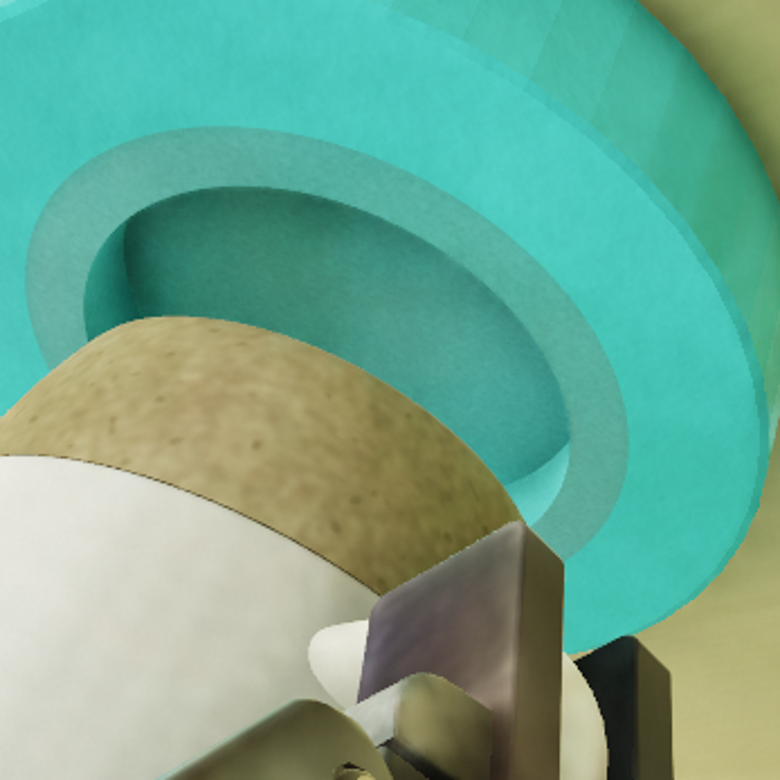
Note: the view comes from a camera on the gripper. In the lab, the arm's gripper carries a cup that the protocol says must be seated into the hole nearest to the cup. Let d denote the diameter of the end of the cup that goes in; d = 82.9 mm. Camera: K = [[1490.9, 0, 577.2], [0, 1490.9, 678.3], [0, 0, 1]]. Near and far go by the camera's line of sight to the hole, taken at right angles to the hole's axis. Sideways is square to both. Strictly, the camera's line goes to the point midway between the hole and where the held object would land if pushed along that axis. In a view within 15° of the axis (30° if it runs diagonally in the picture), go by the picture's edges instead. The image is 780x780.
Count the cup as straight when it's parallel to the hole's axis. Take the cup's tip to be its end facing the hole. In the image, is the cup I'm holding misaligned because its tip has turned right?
Yes

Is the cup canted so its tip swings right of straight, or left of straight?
Right

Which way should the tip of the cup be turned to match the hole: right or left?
Left

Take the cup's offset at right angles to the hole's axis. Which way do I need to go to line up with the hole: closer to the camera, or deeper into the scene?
Deeper into the scene.

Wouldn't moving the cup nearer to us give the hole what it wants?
No

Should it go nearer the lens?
No

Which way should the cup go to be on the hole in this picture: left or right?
left

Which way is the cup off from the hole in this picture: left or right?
right

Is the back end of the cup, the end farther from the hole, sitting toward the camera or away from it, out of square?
Away from it

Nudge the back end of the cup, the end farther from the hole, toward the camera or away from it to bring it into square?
Toward the camera
